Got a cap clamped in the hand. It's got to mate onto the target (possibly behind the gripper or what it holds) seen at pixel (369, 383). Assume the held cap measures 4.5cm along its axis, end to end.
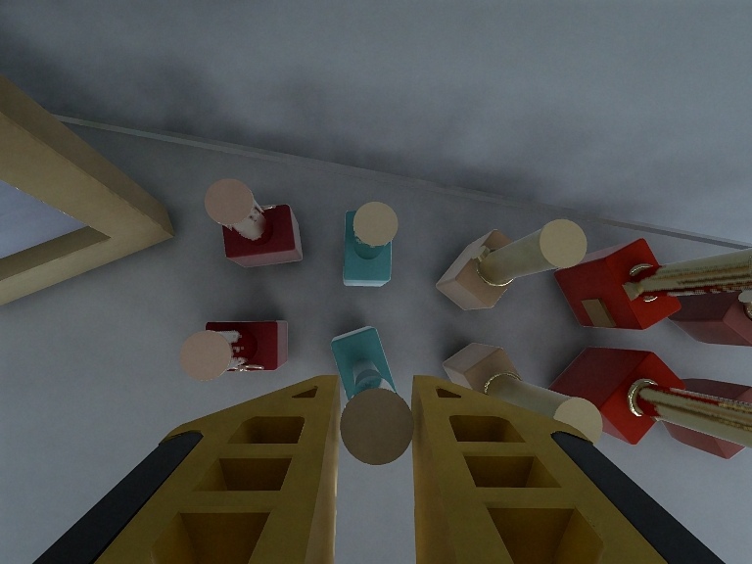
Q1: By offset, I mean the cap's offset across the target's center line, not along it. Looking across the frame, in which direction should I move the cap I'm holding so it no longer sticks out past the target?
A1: To the left.
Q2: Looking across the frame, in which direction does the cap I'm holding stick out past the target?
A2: To the right.
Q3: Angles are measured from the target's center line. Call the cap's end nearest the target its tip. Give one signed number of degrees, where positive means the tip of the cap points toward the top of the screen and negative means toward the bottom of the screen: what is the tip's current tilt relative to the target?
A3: -4
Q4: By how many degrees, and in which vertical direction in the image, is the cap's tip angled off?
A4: 4° down
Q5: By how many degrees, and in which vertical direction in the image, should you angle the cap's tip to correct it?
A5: 4° up
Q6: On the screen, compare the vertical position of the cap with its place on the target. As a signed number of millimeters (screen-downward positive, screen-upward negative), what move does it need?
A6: -3.3 mm
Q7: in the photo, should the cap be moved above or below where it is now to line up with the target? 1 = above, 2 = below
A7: 1
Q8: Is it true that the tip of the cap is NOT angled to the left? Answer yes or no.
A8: yes
